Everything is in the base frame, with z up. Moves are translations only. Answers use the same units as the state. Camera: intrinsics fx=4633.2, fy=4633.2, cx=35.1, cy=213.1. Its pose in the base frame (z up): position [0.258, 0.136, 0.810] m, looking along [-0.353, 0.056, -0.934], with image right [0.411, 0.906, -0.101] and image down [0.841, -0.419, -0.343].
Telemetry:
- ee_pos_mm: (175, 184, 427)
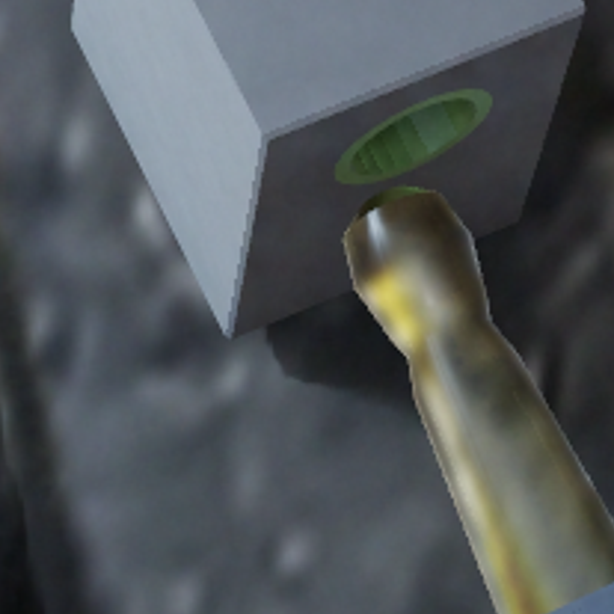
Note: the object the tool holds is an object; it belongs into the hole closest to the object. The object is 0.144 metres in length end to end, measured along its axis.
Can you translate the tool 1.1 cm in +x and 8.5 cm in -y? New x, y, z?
(186, 99, 427)
